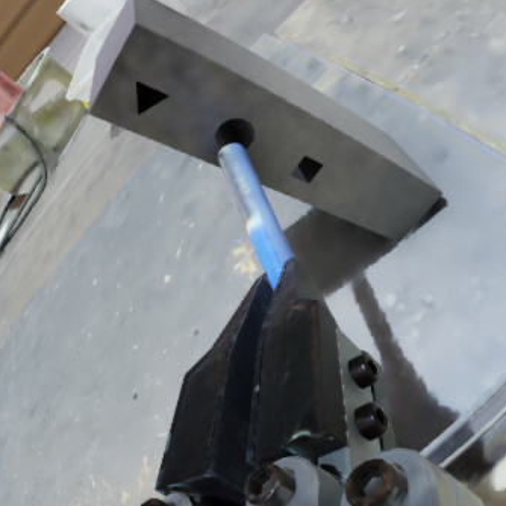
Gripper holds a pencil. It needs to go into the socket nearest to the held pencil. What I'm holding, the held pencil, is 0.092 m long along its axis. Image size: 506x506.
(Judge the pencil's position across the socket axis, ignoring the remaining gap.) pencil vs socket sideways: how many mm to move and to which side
3.0 mm, right
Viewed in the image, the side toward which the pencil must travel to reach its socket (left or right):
Right
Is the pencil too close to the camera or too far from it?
Too far
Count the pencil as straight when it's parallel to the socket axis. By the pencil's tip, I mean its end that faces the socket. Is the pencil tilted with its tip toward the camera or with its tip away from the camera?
It's tilted 14° with its tip toward the camera.
